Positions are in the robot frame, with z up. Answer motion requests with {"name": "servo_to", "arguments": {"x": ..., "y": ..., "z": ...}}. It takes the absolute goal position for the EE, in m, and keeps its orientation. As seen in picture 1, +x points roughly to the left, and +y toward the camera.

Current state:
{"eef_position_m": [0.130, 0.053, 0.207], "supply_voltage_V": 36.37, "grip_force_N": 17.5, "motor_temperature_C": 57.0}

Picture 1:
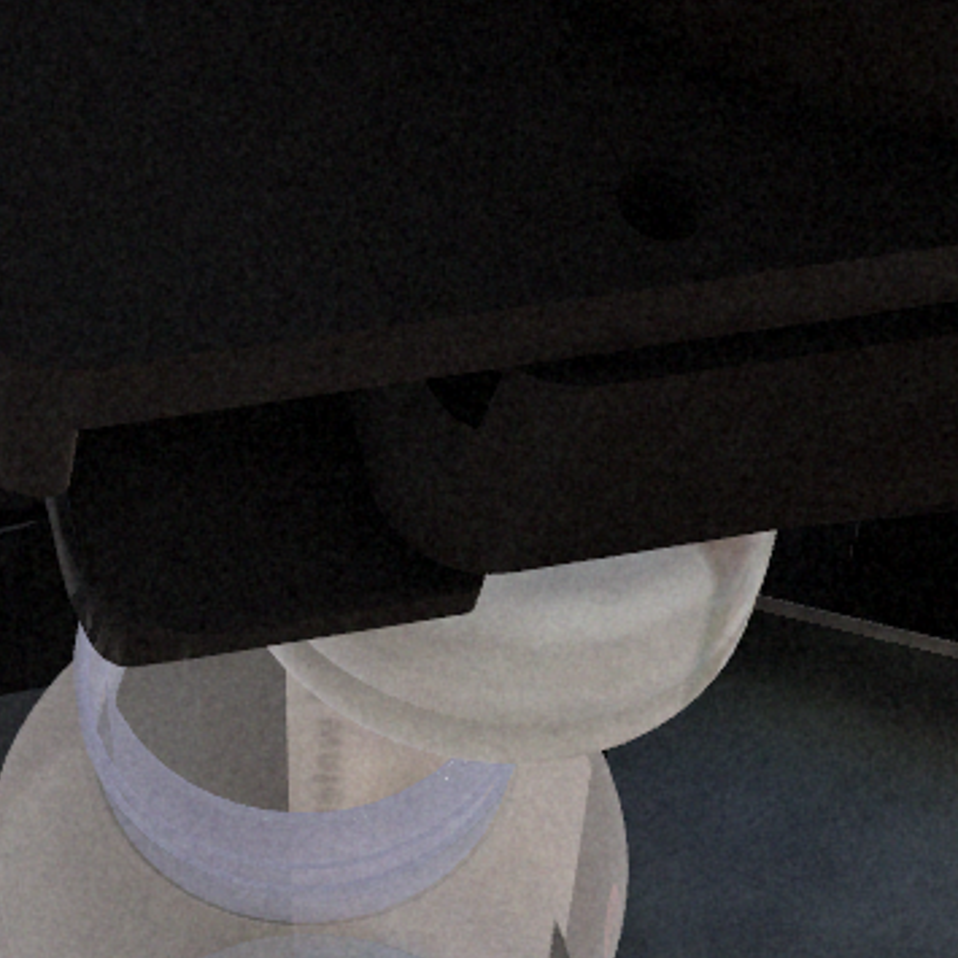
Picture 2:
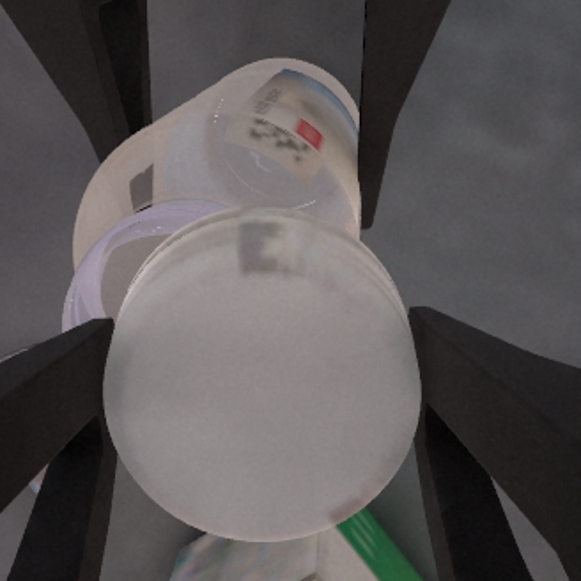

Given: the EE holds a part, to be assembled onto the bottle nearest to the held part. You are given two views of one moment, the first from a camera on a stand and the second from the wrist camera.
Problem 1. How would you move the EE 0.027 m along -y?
{"name": "servo_to", "arguments": {"x": 0.130, "y": 0.026, "z": 0.207}}
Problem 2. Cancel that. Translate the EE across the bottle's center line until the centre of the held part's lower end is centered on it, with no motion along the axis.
{"name": "servo_to", "arguments": {"x": 0.144, "y": 0.059, "z": 0.207}}
